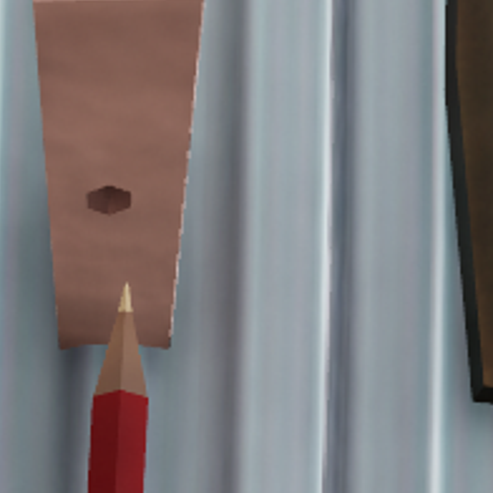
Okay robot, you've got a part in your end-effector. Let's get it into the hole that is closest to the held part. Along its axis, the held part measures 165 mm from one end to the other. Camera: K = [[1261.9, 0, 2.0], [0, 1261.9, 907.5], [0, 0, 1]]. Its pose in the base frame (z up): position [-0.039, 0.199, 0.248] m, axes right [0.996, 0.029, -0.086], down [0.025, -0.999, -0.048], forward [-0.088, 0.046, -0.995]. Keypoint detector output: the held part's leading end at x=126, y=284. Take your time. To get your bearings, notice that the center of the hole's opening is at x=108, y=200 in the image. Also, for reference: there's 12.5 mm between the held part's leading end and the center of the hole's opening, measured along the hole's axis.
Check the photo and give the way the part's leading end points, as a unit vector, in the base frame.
[0.03, 1.00, -0.01]
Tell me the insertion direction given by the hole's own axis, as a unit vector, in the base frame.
[0.01, 1.00, 0.00]
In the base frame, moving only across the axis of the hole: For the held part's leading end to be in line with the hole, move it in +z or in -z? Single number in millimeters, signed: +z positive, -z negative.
-2
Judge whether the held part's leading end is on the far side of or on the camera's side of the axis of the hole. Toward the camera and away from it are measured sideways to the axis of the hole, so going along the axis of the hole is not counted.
camera's side
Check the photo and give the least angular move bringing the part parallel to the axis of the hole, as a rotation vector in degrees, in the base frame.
[1, 0, 1]
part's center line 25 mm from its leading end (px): x=116, y=472
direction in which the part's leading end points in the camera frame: [0.06, -1.00, 0.06]
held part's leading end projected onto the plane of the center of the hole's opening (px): x=129, y=191
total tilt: 1 degree
